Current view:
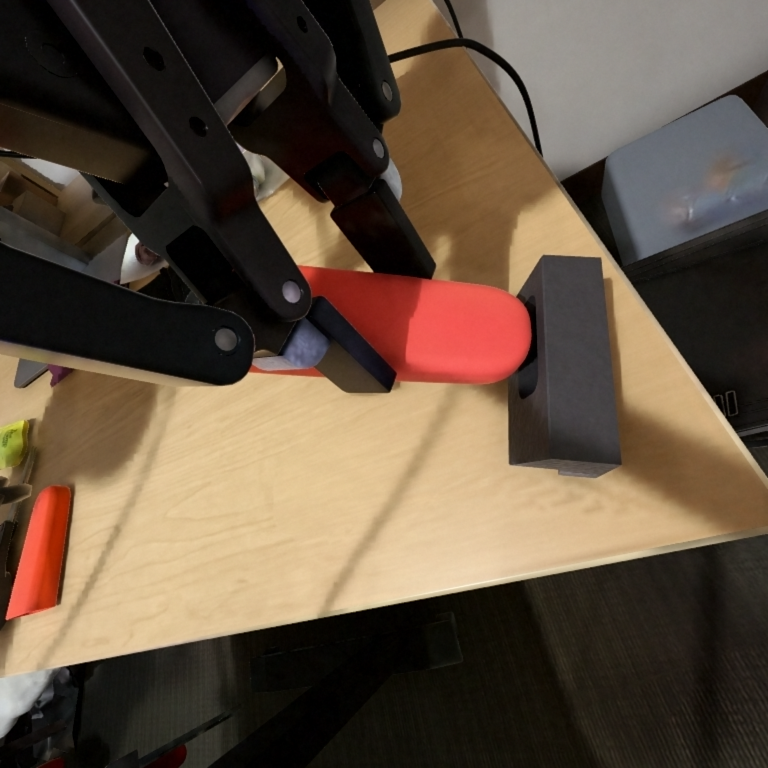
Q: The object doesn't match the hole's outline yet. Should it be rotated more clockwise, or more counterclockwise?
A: It should be rotated more clockwise.
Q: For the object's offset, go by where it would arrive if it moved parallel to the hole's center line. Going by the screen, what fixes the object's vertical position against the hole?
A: Bring it lower
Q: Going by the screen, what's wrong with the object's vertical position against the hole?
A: It's high
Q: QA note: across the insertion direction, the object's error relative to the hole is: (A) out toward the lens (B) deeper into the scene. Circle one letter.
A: A
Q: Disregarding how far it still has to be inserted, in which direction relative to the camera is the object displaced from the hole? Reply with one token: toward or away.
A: toward
